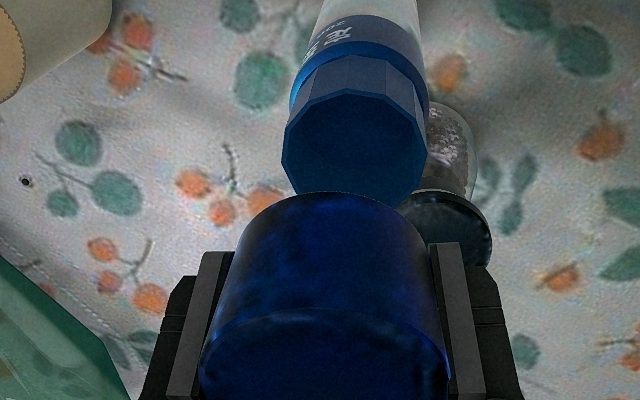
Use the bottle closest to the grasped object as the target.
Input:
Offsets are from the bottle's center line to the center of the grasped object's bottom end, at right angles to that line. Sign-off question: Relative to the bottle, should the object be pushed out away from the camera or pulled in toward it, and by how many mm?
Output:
In toward the camera, 10.5 mm
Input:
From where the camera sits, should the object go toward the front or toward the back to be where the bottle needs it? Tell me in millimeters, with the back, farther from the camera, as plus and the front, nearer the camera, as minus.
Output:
-10.5 mm
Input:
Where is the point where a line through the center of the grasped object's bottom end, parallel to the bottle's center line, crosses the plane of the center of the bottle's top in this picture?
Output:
x=341, y=188
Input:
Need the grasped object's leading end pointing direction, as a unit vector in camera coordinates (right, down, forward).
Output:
[0.06, -0.63, 0.78]
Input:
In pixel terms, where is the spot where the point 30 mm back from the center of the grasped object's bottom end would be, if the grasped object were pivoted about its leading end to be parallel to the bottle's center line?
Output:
x=319, y=358
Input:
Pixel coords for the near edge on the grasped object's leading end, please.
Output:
x=340, y=190
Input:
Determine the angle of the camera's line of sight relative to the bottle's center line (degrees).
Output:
27°
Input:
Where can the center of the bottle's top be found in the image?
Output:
x=353, y=158
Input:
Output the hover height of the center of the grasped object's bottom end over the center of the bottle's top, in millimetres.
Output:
36.5 mm
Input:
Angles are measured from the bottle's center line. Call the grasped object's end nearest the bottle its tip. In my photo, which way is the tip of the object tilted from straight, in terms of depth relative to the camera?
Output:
Toward the camera
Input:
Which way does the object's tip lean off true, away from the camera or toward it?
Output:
Toward
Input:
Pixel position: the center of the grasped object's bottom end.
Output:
x=331, y=265
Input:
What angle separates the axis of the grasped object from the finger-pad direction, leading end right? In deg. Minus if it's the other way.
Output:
0
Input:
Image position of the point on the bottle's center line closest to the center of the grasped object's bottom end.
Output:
x=345, y=230
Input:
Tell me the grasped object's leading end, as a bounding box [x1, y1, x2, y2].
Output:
[236, 190, 428, 326]
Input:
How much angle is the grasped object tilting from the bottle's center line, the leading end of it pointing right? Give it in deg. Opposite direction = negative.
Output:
-3
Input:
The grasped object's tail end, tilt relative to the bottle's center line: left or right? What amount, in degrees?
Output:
right, 3°
